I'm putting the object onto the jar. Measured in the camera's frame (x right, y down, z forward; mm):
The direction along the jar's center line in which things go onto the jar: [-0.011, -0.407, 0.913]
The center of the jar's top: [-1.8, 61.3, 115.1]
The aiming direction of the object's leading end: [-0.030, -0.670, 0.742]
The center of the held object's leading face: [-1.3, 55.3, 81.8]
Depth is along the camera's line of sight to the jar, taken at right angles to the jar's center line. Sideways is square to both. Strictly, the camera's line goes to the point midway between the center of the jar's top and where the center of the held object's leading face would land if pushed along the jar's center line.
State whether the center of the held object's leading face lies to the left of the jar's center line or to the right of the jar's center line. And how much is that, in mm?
0.0 mm
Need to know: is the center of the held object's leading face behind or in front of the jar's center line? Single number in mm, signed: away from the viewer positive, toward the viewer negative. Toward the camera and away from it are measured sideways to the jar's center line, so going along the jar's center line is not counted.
-19.0
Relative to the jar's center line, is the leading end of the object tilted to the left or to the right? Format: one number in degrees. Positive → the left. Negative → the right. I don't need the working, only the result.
+1.2
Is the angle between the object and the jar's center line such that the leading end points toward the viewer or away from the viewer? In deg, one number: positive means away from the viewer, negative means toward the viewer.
-18.0
